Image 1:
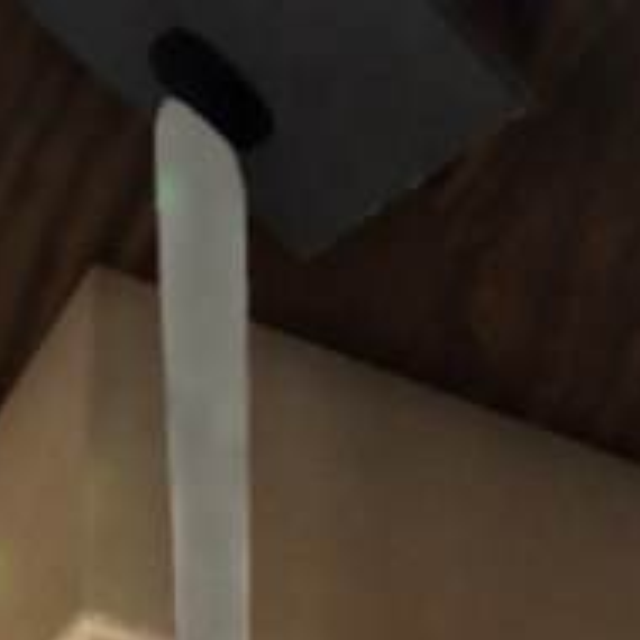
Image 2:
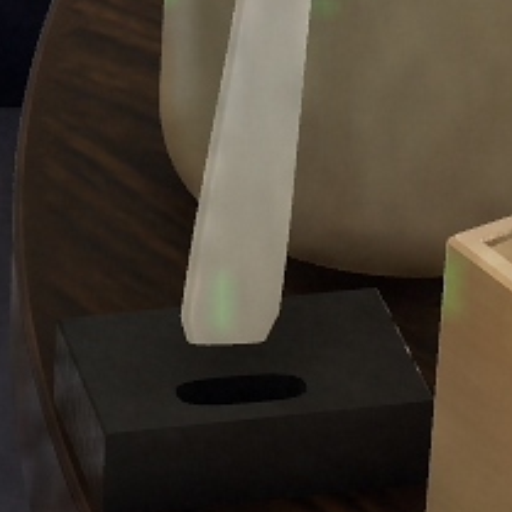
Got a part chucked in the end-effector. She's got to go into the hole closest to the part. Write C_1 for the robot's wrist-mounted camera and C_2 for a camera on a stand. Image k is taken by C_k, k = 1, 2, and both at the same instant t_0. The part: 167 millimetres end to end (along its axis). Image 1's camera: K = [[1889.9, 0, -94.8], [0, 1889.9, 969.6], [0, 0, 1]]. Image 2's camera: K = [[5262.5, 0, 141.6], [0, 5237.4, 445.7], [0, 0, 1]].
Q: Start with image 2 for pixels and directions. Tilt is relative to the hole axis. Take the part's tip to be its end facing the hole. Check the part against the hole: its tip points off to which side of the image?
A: Left
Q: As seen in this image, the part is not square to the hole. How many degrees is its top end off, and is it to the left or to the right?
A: 4.0 degrees, to the right
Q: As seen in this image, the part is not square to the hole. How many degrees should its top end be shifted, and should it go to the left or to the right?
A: 4.0 degrees, to the left
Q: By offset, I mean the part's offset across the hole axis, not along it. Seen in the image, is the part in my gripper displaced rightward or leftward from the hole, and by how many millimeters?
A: Leftward, 2.6 mm
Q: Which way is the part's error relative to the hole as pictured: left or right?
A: Left
